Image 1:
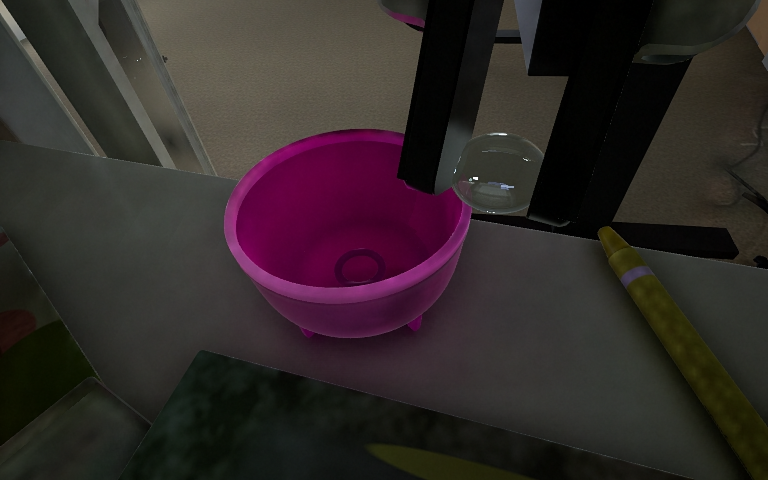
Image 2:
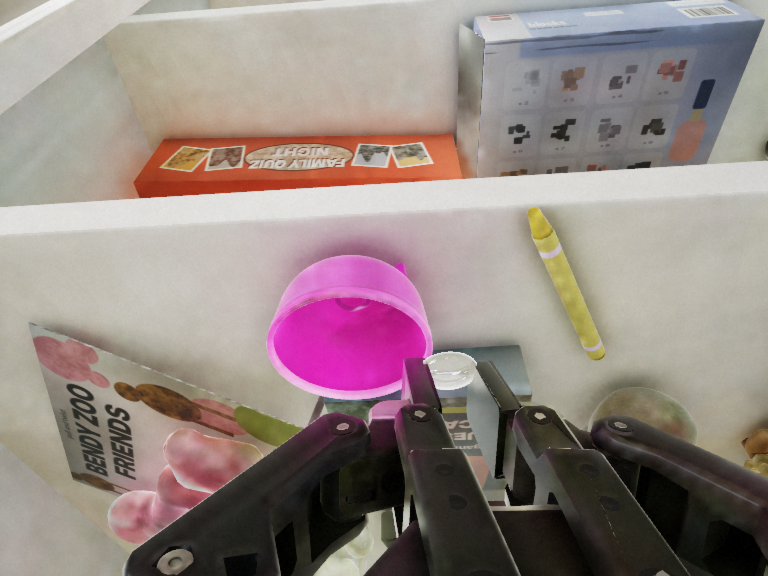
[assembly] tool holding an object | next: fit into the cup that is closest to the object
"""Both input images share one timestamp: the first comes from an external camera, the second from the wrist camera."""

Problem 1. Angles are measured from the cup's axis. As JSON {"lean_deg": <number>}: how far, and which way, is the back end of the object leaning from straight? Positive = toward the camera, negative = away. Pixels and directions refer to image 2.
{"lean_deg": -11}

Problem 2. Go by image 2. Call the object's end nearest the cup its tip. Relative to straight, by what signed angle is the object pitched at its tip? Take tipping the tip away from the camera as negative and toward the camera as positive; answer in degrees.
+11°

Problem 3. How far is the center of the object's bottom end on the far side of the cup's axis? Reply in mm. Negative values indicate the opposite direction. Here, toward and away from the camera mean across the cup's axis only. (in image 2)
-3.8

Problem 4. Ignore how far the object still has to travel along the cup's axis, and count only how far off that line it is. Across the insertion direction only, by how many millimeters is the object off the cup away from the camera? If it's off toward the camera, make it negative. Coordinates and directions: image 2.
-3.8 mm
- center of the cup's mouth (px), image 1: (347, 195)
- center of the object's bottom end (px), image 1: (496, 181)
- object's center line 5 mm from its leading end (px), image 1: (499, 165)
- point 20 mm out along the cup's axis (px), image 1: (334, 121)
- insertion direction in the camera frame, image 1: [0.07, 0.68, 0.73]
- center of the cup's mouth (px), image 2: (350, 352)
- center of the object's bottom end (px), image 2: (447, 362)
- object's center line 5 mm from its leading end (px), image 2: (448, 375)
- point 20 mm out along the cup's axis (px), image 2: (347, 400)
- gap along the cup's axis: 8.3 mm
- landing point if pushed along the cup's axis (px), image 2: (445, 343)
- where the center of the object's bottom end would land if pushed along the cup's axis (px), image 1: (491, 211)
